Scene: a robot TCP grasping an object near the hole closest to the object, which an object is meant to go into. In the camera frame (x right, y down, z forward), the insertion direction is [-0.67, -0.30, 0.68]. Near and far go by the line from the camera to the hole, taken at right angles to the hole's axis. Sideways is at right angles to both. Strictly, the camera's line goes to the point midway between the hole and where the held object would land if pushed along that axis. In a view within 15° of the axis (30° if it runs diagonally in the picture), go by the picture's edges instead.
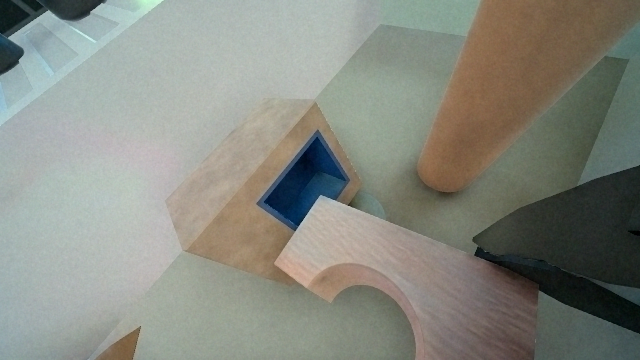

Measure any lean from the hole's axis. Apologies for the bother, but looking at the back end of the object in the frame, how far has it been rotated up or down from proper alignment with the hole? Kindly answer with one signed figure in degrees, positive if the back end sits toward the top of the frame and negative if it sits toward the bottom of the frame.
+7°
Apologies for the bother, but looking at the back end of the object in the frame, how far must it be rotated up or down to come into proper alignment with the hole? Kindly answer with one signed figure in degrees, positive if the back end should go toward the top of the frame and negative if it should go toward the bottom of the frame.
-7°
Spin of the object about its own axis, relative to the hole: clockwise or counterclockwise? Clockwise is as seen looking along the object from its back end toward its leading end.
Clockwise
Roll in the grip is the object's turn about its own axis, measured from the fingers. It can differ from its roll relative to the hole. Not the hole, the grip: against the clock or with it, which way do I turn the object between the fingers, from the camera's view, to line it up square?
against
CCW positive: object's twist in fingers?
-15°
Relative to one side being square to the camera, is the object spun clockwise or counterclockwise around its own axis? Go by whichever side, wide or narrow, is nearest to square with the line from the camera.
Clockwise
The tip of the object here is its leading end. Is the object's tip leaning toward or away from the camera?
It's leaning toward the camera.
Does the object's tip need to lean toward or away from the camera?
It needs to lean away from the camera.
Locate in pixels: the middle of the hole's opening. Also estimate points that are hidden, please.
(312, 189)
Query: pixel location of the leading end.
(311, 241)
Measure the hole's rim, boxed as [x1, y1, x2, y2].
[263, 136, 346, 235]
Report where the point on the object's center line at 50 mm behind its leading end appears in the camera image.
(453, 321)
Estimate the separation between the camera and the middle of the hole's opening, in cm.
8.3 cm
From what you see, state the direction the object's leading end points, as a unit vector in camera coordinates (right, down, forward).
[-0.80, -0.27, 0.54]
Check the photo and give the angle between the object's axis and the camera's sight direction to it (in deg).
62°
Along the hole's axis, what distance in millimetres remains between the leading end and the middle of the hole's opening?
7.6 mm
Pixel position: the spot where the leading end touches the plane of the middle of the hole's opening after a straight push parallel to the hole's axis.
(300, 232)
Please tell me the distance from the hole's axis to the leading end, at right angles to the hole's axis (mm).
19.7 mm
